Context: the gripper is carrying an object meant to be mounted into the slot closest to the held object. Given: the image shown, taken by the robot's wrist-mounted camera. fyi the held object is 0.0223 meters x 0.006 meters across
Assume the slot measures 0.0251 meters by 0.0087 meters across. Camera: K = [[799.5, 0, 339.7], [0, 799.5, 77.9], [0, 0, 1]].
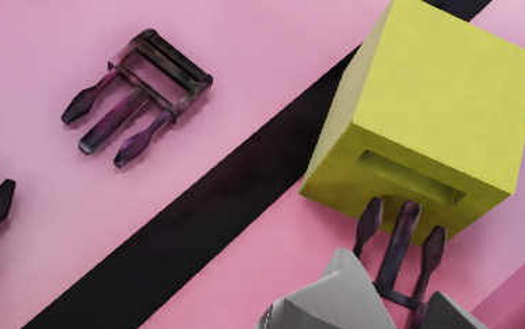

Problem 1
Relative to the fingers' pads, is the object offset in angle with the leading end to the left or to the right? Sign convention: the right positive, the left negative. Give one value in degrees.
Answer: -1
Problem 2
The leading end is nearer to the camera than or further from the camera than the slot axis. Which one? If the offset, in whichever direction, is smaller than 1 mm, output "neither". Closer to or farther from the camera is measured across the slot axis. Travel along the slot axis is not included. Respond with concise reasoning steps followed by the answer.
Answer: Leading end at [413, 202], slot at [410, 178]
Gap along the axis ≈ 1.2 mm
Pushed straight in, it lands at [414, 198]
Its miss has a component of 17.6 px further from the camera
Scale that way ≈ 2.05 px/mm
Offset = 17.6 / 2.05 = 8.6 mm
Answer: further
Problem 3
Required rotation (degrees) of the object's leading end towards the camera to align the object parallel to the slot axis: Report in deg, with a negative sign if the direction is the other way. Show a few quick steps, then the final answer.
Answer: If it were straight, the object would be seen about 63° from end-on
It's seen about 79° from end-on
Its rear end leans 79 - 63 = 16° further from the camera, so its leading end points nearer to the camera
Answer: -16
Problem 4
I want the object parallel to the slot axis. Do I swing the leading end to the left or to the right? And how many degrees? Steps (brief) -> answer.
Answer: Leading end at [413, 202]
20 mm back along its center line: [382, 285]
If it were straight, that would be at [391, 282]
The difference has a component of 7.6 px to the left
At about 4.54 px/mm, that's 7.6 / 4.54 = 1.7 mm
Its rear end leans asin(1.7 / 20) = 5° that way, so its leading end points to the right
Answer: 5° left
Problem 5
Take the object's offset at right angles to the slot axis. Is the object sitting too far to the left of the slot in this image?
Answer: No
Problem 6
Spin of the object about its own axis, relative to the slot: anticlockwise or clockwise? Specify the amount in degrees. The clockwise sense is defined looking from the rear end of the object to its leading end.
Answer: 1° clockwise
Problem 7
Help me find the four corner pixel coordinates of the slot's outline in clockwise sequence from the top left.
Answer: [366, 148], [468, 194], [451, 207], [353, 164]
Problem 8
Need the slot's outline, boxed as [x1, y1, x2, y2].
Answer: [353, 148, 468, 207]
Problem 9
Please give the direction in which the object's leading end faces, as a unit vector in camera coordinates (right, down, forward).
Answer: [0.37, -0.88, 0.30]
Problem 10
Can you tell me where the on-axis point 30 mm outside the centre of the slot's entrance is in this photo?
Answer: [374, 303]
